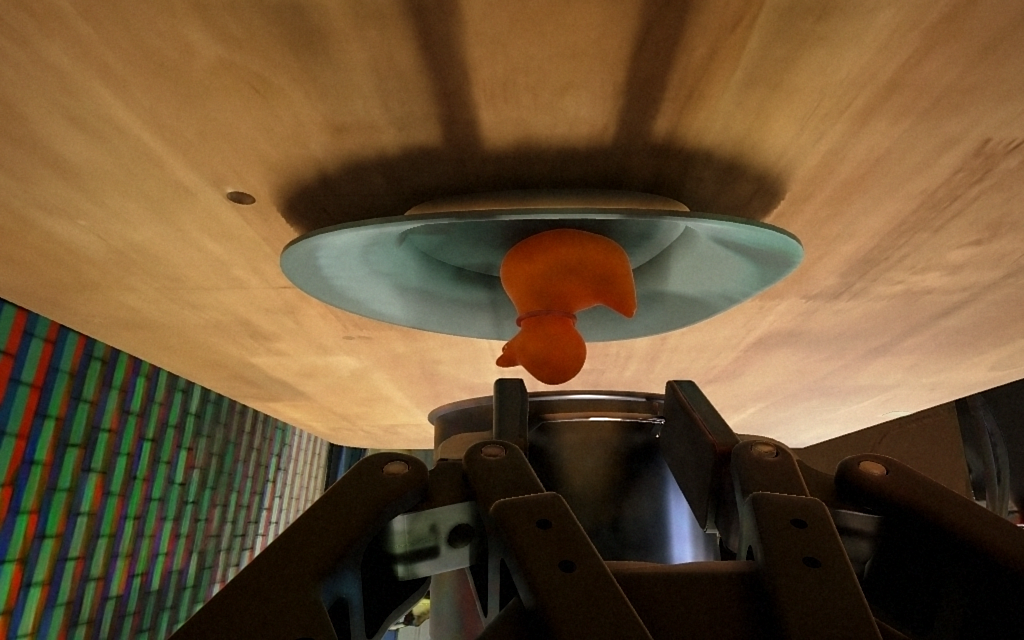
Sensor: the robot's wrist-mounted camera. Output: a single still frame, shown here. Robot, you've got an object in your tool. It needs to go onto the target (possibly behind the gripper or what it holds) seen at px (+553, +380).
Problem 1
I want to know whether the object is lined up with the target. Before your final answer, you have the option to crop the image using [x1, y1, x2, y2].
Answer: [390, 240, 790, 640]
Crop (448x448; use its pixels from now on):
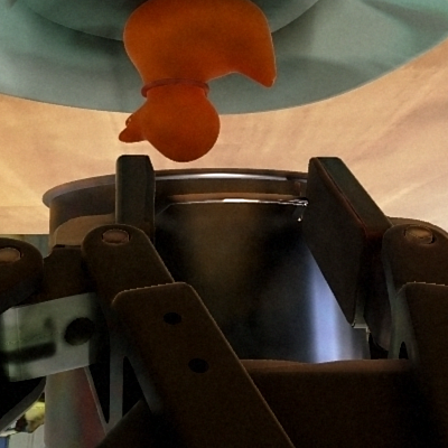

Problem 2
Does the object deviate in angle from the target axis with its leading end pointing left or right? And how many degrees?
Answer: left, 0.3°

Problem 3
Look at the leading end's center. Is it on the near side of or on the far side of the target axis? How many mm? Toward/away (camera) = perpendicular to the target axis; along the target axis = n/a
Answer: far side, 2 mm

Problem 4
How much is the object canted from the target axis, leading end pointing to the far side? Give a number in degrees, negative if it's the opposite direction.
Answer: -0.8
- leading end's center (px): x=199, y=197
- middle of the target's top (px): x=183, y=157
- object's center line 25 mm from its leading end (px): x=202, y=281
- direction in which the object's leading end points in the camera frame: [-0.01, -0.95, 0.30]
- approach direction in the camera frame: [0.00, -0.95, 0.31]
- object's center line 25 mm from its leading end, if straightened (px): x=201, y=281
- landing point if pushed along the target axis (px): x=198, y=158
